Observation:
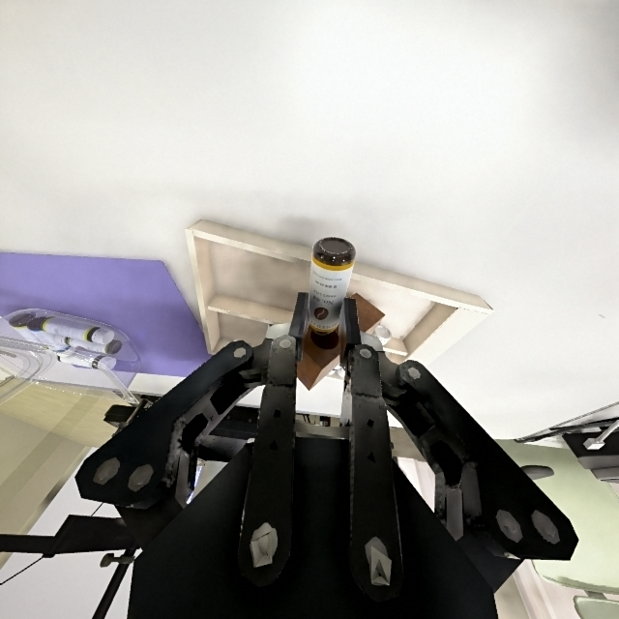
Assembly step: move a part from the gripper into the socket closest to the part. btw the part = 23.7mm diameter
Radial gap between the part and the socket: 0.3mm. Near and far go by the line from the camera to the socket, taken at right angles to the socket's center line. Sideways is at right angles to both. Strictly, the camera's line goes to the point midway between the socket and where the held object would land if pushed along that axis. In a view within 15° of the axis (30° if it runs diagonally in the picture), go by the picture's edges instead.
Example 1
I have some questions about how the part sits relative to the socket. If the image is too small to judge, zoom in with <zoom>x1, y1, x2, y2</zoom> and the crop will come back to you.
<zoom>260, 210, 430, 380</zoom>
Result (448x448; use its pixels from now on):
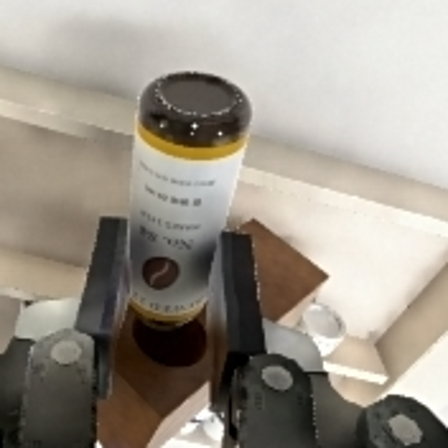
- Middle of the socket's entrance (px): (170, 333)
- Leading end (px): (162, 308)
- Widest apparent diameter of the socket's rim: 81 px
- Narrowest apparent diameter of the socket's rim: 59 px
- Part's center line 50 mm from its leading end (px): (184, 171)
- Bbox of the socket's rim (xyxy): [131, 302, 207, 367]
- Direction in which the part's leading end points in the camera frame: [-0.06, 0.68, 0.73]
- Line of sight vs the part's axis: 39 deg
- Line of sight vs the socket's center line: 42 deg
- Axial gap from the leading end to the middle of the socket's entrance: 9 mm
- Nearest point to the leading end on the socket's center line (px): (179, 315)
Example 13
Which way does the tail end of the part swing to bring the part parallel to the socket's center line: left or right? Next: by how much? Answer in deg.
Right, 9 deg
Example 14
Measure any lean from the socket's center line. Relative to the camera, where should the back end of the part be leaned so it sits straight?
Away from the camera
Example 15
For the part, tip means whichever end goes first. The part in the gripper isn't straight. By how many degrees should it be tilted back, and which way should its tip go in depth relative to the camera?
7°, tip toward the camera
